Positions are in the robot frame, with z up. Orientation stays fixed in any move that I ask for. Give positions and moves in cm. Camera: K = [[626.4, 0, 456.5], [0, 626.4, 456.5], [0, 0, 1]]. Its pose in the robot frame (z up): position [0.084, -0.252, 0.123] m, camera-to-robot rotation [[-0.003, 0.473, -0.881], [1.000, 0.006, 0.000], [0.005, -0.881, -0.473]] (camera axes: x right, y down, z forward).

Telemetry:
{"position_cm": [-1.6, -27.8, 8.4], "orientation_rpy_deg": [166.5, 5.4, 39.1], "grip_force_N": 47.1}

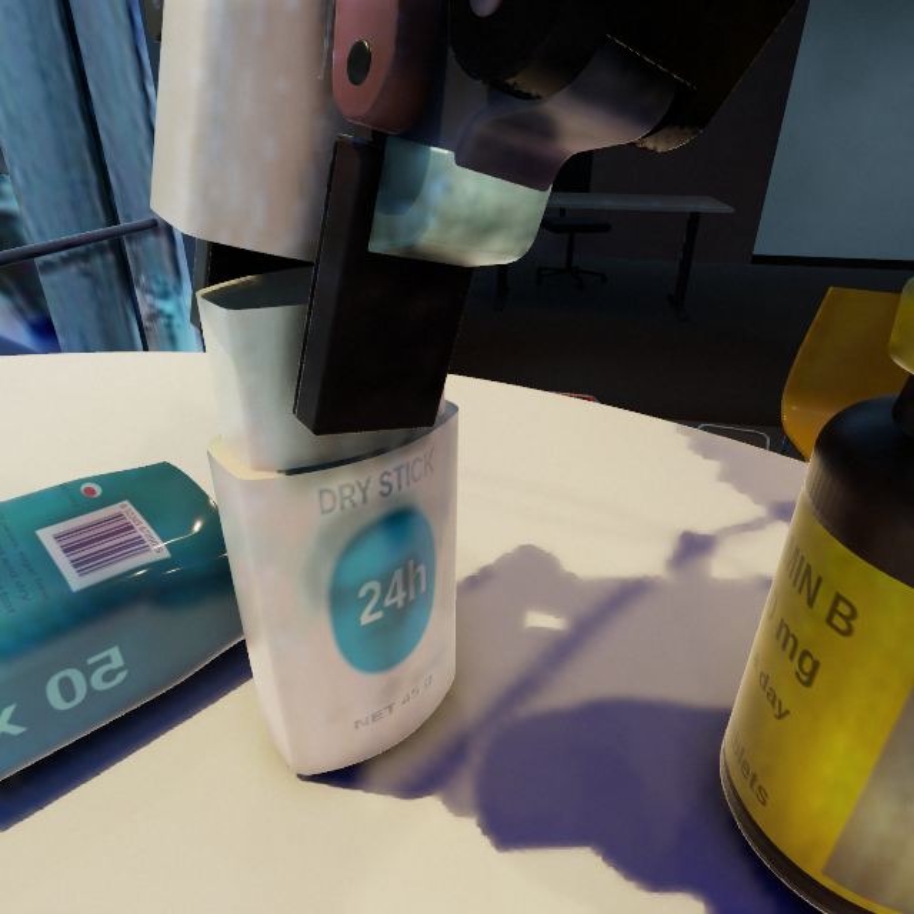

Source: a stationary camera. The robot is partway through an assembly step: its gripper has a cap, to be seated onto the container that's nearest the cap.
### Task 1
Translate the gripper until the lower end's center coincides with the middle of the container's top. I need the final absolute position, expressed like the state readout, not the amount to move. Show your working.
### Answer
Now at [-1.6, -27.8, 8.4]
Move by [-0.2, 0.1, -0.6]
x: -1.6 - 0.2 = -1.8
y: -27.8 + 0.1 = -27.7
z: 8.4 - 0.6 = 7.8
Answer: [-1.8, -27.7, 7.8]
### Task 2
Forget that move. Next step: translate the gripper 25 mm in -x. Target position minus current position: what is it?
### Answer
[-2.5, 0.0, 0.0]
